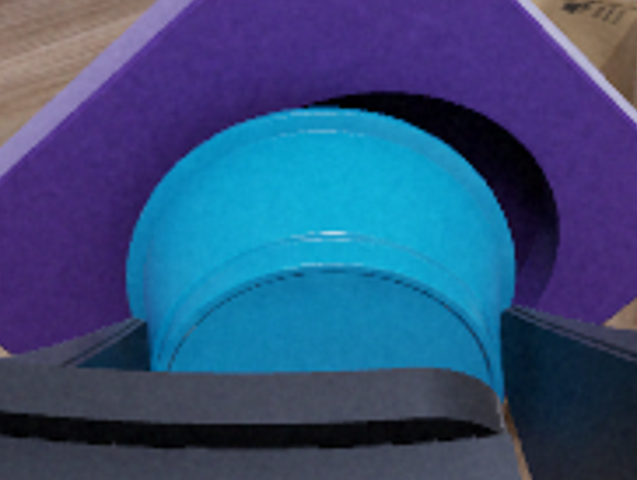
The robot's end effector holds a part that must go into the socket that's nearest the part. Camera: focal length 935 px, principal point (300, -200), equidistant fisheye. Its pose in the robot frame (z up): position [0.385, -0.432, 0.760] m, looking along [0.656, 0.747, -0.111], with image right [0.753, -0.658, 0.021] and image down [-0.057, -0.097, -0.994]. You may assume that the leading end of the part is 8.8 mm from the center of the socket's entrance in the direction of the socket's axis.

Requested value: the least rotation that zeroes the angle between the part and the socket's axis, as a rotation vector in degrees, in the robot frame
[5, -5, 0]
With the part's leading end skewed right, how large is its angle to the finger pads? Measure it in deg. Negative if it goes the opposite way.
0
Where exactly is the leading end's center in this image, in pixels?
(321, 284)
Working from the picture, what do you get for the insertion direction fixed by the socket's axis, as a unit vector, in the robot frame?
[0.66, 0.75, 0.00]
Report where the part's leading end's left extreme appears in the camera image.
(130, 293)
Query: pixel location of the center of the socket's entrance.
(375, 257)
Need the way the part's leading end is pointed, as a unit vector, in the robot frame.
[0.65, 0.75, -0.12]
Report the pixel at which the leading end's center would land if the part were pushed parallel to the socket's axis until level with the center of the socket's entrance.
(320, 260)
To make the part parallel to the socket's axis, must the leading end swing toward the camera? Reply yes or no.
yes
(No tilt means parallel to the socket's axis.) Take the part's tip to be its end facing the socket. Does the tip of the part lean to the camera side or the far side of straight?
It leans to the far side, by 7°.
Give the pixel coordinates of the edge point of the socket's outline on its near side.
(364, 92)
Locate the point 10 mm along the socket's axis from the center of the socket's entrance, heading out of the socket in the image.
(379, 285)
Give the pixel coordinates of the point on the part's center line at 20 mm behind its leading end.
(324, 337)
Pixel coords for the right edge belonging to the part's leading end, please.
(512, 263)
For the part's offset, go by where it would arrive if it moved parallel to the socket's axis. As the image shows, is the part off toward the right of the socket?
No
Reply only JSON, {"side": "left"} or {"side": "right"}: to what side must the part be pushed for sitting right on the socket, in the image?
{"side": "right"}
